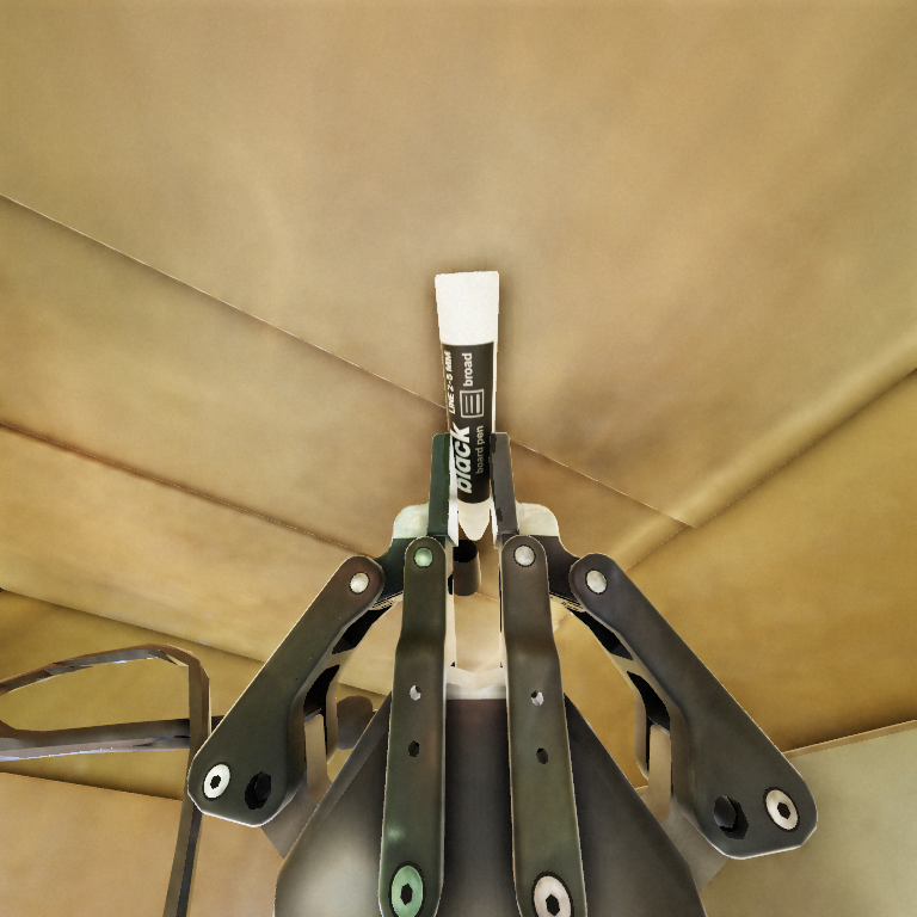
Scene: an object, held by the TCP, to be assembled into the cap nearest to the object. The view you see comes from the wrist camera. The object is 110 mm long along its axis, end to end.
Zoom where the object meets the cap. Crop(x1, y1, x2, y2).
crop(400, 430, 550, 580)
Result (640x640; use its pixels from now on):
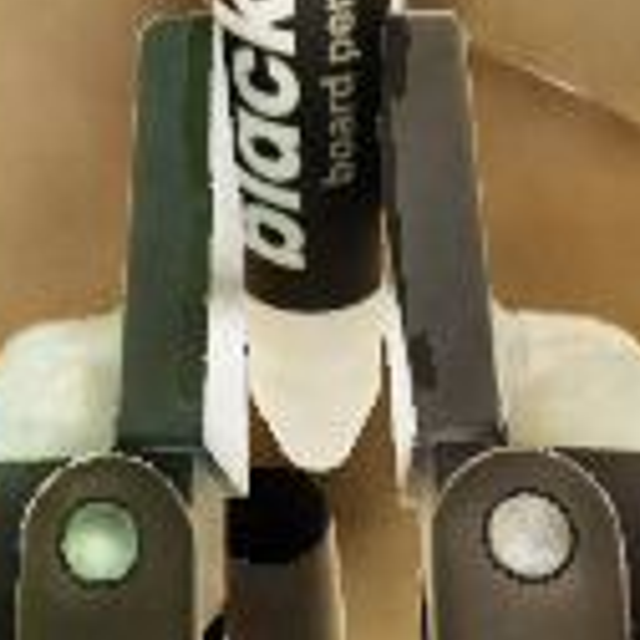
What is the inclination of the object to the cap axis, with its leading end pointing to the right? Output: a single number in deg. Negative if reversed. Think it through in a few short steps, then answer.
Leading end at [316, 442]
50 mm back along its center line: [306, 84]
If it were straight, that would be at [314, 67]
The difference has a component of 9.2 px to the left
At about 10.42 px/mm, that's 9.2 / 10.42 = 0.9 mm
Its rear end leans asin(0.9 / 50) = 1° that way, so its leading end points to the right
Answer: 1
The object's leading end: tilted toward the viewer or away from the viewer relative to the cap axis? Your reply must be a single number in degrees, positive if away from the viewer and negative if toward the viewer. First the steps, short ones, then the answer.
Leading end at [316, 442]
50 mm back along its center line: [306, 84]
If it were straight, that would be at [314, 67]
The difference has a component of 15.6 px toward the viewer
At about 4.92 px/mm, that's 15.6 / 4.92 = 3.2 mm
Its rear end leans asin(3.2 / 50) = 4° that way, so its leading end points away from the viewer
Answer: 4
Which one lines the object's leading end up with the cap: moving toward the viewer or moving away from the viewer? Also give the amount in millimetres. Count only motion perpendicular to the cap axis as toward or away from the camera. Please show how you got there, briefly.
Leading end at [316, 442], cap at [267, 515]
Gap along the axis ≈ 8.2 mm
Pushed straight in, it lands at [317, 491]
Its miss has a component of 22.6 px away from the viewer
Scale that way ≈ 6.46 px/mm
Offset = 22.6 / 6.46 = 3.5 mm
Answer: 3.5 mm toward
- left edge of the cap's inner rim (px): [205, 515]
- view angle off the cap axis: 42°
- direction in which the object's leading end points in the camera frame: [0.05, 0.83, 0.56]
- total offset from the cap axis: 7.0 mm
